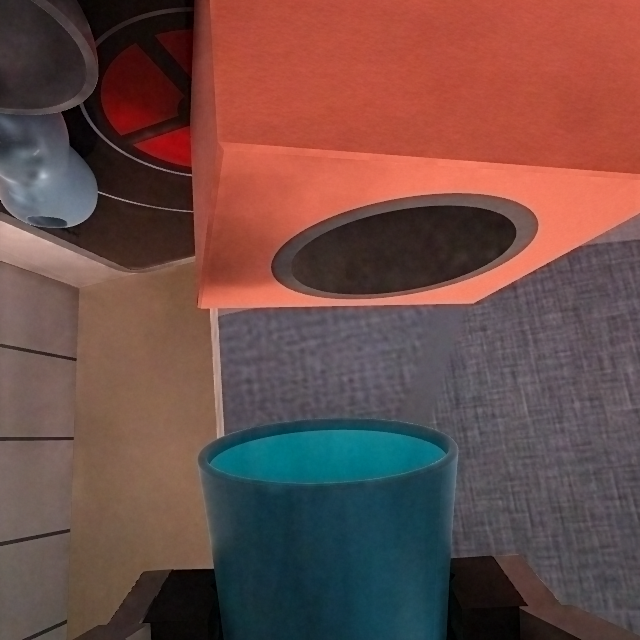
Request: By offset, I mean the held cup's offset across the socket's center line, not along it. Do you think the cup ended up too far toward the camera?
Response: Yes
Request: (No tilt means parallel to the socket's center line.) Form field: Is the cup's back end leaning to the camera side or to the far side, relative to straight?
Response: The back end leans 14° to the far side.
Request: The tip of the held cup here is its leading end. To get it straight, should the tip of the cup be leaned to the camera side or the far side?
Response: Lean it 14° to the far side.
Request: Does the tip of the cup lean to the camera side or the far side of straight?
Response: It leans to the camera side, by 14°.
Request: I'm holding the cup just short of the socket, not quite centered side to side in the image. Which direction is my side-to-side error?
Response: Leftward.
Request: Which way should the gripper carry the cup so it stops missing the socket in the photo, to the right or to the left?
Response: It should carry it to the right.
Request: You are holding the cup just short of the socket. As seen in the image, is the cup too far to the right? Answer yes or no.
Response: No
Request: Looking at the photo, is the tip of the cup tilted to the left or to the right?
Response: To the right.
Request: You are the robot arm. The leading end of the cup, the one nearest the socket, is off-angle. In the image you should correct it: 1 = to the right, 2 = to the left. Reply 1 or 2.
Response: 2
